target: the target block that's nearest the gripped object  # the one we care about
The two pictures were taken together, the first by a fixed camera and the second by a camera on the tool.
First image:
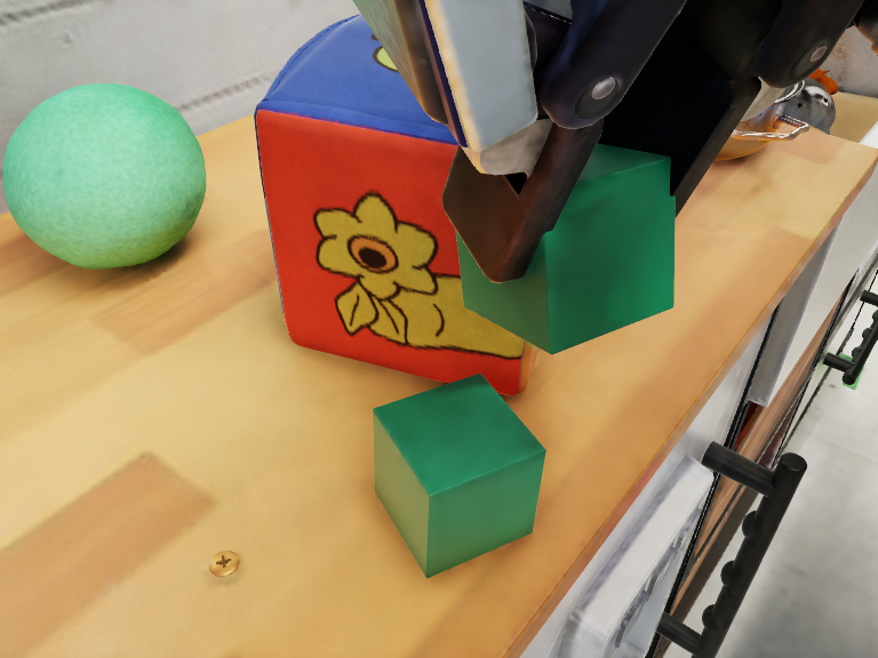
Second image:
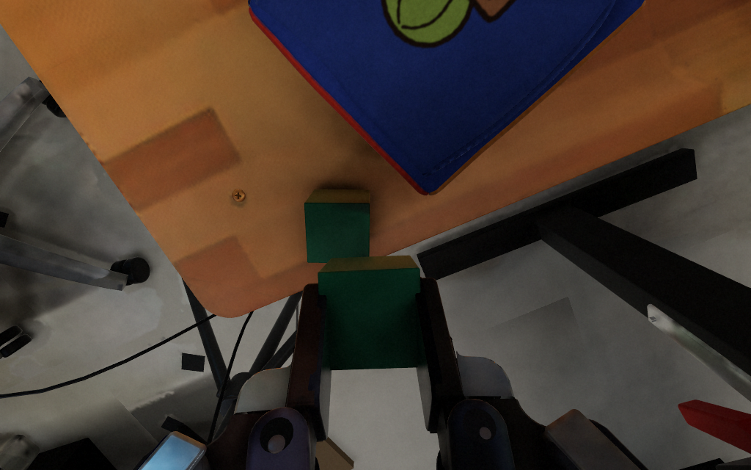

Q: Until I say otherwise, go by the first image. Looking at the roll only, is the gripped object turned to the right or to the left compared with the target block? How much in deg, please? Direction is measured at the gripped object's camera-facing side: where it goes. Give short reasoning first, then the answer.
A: Across its leading end, its midline runs from (503, 330) to (622, 287)
Matched to the target block, that would run from (501, 329) to (624, 288)
So it's rolled about 3° to the right
=> 3° right
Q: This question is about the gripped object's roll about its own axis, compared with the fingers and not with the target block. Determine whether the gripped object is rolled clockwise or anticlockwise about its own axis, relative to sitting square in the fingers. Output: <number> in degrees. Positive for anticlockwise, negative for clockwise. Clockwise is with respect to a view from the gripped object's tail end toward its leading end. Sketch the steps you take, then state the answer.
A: Across its leading end, its midline runs from (503, 330) to (622, 287)
Square in the fingers, that would run from (503, 330) to (622, 287)
So it's rolled about 0°
=> 0
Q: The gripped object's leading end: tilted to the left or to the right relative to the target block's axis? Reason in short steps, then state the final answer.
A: Leading end at (565, 308)
10 mm back along its center line: (563, 260)
If it were straight, that would be at (572, 265)
The difference has a component of 9.3 px to the left
At about 5.33 px/mm, that's 9.3 / 5.33 = 1.7 mm
Its tail end leans asin(1.7 / 10) = 10° that way, so its leading end points to the right
=> Right
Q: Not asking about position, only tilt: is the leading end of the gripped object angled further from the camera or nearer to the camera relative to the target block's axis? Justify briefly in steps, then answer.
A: If it were straight, the gripped object would be seen about 54° from end-on
It's seen about 66° from end-on
Its tail end leans 66 - 54 = 12° further from the camera, so its leading end points nearer to the camera
=> Nearer
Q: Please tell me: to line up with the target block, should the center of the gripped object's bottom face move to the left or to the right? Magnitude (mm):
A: 19.4 mm left
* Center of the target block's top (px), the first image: (457, 428)
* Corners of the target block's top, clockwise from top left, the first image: (370, 407), (480, 370), (548, 450), (429, 496)
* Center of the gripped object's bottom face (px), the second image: (372, 295)
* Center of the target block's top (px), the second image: (337, 234)
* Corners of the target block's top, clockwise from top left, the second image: (303, 202), (370, 202), (369, 263), (306, 263)
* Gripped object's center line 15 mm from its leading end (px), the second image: (371, 306)
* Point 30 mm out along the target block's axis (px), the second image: (330, 260)
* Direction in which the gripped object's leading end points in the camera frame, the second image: [0.00, -0.07, 1.00]
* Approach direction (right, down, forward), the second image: [-0.01, -0.33, 0.94]
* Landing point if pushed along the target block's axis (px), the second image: (371, 256)
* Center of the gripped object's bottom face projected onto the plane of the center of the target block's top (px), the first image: (543, 438)
